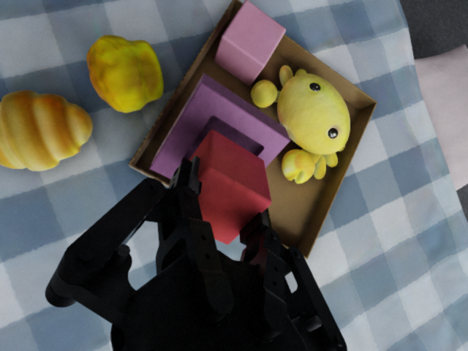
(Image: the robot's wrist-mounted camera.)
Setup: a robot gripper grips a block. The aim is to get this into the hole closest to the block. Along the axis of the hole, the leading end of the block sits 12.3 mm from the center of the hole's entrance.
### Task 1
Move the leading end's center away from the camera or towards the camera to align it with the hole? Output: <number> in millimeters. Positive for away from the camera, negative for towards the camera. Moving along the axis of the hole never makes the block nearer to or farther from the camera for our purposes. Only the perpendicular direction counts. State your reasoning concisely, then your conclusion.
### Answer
Leading end at [220, 167], hole at [222, 155]
Gap along the axis ≈ 12.3 mm
Pushed straight in, it lands at [221, 158]
Its miss has a component of 3.8 px away from the camera
Scale that way ≈ 1.02 px/mm
Offset = 3.8 / 1.02 = 3.7 mm
Answer: -3.7
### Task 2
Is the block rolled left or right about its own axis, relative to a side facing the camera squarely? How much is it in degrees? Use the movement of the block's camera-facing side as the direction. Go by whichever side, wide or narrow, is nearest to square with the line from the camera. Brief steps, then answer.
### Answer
Across its leading end, its midline runs from [194, 152] to [245, 180]
Square to the camera, that would run from [189, 166] to [251, 167]
So it's rolled about 33° right
Answer: Right, 33°
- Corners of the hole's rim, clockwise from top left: [212, 114], [265, 147], [230, 188], [179, 162]
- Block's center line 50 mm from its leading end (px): [219, 210]
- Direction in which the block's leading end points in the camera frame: [-0.02, -0.59, 0.80]
